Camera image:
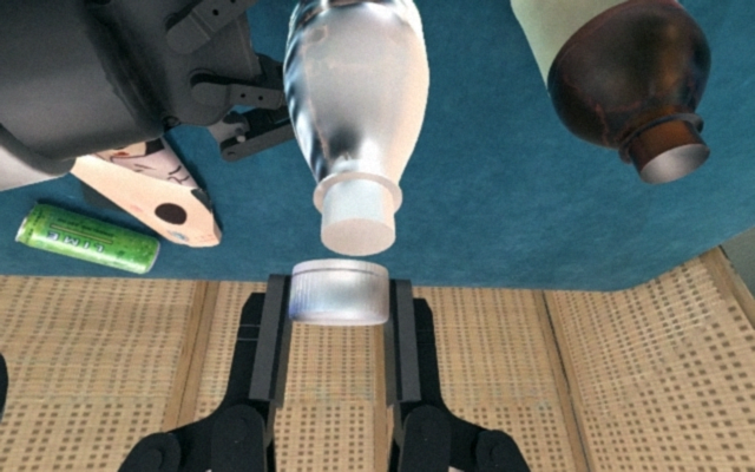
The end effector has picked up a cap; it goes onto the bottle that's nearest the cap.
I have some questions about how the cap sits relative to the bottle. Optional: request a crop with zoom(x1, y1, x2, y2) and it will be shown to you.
zoom(250, 170, 450, 370)
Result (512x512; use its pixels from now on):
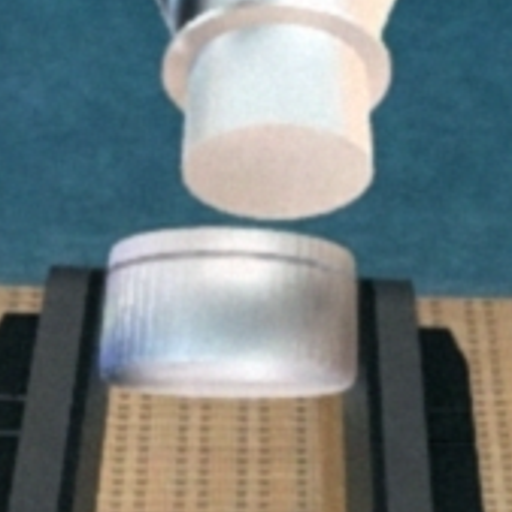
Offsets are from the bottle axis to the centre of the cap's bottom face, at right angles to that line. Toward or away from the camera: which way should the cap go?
Toward the camera
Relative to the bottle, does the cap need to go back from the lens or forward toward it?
Forward toward the lens, 6.7 mm.
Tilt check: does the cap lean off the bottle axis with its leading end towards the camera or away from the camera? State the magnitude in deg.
13° towards
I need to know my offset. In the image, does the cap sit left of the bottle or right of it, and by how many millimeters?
Left of it, 5.8 mm
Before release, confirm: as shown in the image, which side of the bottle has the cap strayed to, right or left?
Left
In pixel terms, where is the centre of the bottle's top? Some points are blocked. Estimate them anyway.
(278, 176)
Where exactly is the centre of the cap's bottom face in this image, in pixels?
(234, 257)
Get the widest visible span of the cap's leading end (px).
245
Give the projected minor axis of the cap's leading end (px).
55
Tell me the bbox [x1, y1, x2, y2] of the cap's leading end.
[110, 226, 355, 281]
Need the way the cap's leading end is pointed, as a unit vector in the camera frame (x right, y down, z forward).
[0.01, -0.95, 0.32]
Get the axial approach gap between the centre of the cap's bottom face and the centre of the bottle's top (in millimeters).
8.6
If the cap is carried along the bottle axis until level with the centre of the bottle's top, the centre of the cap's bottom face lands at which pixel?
(235, 200)
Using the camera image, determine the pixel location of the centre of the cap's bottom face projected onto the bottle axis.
(278, 234)
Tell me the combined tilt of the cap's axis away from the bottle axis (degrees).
13
